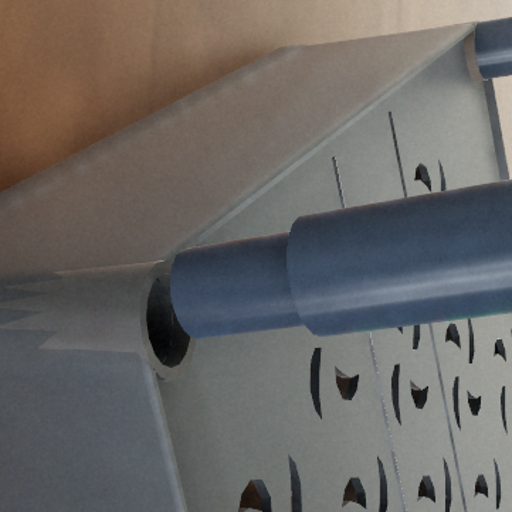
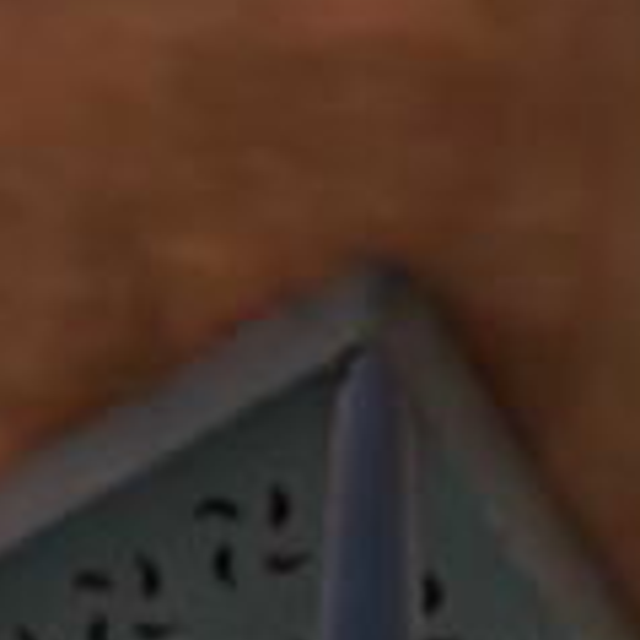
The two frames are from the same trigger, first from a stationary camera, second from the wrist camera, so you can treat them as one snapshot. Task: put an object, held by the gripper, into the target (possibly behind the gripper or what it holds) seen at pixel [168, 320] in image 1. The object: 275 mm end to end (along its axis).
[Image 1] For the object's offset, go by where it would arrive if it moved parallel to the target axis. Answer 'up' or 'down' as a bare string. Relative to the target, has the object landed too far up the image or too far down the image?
up
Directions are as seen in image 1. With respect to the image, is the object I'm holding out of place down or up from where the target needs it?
up
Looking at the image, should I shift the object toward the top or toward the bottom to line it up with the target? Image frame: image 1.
Shift it toward the bottom of the image.
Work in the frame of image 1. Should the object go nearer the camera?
No
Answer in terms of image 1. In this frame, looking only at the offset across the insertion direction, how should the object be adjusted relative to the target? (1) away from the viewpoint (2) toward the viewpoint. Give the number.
1
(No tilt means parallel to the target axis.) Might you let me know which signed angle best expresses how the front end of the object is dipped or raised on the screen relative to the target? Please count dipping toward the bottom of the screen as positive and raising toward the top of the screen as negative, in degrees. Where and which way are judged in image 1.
+4°
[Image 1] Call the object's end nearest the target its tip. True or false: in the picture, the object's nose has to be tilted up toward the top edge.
True
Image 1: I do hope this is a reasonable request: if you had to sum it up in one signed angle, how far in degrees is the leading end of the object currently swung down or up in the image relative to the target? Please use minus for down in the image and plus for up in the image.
-4°
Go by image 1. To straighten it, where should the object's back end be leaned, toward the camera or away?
It should be leaned away from the camera.
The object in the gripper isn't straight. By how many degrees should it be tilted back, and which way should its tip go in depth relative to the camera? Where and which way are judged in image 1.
2°, tip toward the camera
